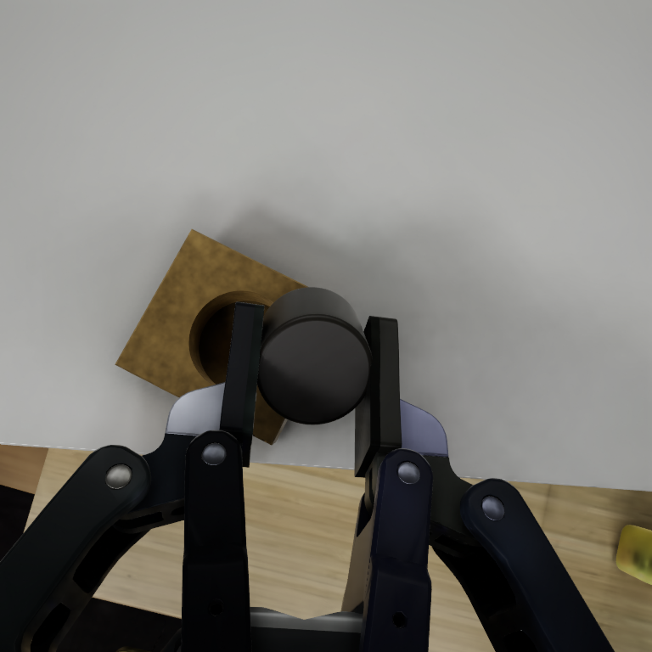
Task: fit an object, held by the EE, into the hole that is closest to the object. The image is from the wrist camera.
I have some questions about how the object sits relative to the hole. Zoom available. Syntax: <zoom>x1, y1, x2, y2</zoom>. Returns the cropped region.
<zoom>130, 130, 490, 490</zoom>
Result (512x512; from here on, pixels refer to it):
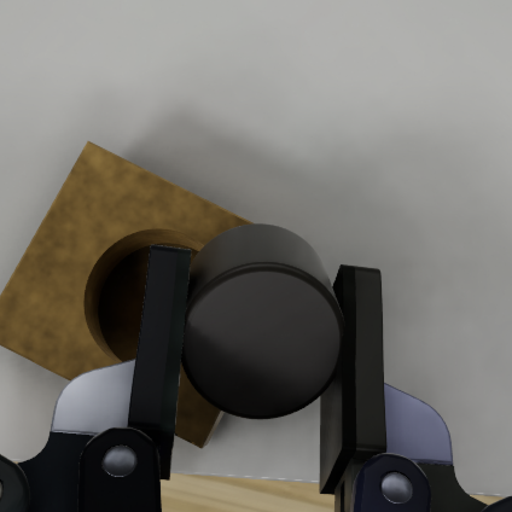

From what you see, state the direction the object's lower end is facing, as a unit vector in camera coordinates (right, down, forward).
[-0.08, -0.29, 0.95]

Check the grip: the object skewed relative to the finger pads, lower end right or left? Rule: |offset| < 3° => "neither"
neither

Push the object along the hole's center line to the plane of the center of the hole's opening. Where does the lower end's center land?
(256, 302)

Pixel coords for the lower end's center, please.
(256, 295)

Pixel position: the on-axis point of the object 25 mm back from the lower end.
(263, 339)

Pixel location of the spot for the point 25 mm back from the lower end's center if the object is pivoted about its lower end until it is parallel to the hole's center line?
(256, 276)

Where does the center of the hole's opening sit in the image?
(156, 299)

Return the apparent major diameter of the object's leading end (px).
147 px

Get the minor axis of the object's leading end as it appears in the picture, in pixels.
139 px

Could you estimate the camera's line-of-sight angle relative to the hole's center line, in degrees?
10°

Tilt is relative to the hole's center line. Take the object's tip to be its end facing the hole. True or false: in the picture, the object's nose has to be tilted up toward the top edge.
False

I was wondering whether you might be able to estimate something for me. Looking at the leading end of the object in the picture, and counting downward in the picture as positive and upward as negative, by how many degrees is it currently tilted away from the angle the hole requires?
-26°

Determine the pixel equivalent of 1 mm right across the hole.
4.6
